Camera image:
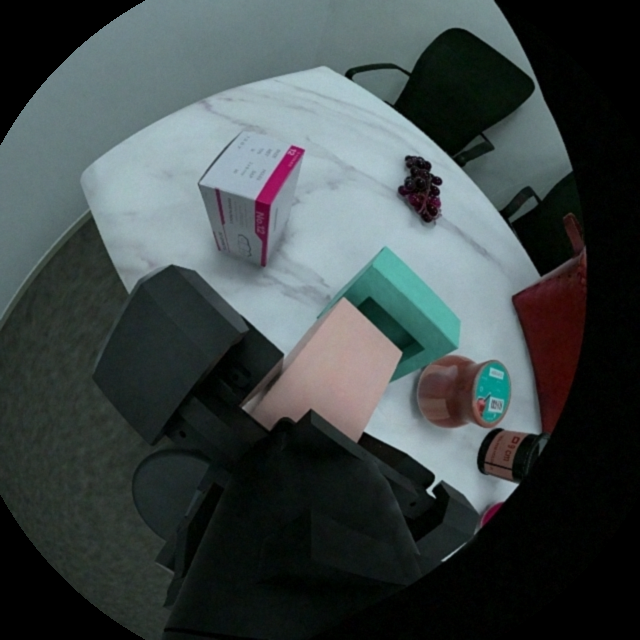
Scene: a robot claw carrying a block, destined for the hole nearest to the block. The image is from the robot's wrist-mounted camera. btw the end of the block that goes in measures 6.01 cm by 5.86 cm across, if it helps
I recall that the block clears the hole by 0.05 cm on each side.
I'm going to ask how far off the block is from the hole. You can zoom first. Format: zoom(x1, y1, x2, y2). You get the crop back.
zoom(220, 230, 440, 450)
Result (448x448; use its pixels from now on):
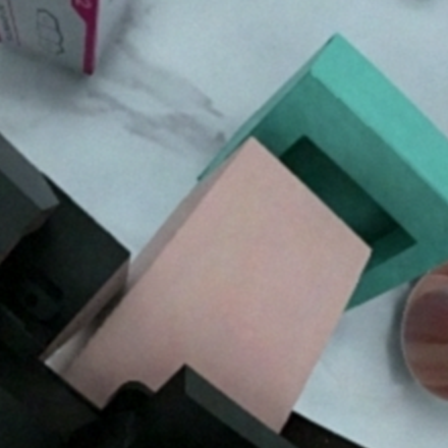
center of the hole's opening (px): [315, 225]
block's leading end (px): [271, 222]
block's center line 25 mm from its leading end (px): [240, 269]
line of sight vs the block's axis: 54 degrees
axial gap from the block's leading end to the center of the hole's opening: 11.2 mm
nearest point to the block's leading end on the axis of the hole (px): [305, 244]
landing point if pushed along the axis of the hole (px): [281, 204]
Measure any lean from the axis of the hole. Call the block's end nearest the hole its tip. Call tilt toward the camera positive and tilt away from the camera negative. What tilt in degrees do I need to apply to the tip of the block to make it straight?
-7°
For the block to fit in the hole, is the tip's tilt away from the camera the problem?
No
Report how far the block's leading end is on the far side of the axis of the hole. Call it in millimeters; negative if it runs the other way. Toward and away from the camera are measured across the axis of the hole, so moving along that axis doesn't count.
-1.6
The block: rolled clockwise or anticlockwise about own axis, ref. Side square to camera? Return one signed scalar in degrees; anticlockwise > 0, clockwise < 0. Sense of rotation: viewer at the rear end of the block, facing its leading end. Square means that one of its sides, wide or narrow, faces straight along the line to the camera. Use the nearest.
-16
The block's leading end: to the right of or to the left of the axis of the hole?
left
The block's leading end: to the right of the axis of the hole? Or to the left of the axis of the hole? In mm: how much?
15.9 mm left
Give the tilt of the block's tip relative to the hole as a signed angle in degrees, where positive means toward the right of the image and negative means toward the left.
+2°
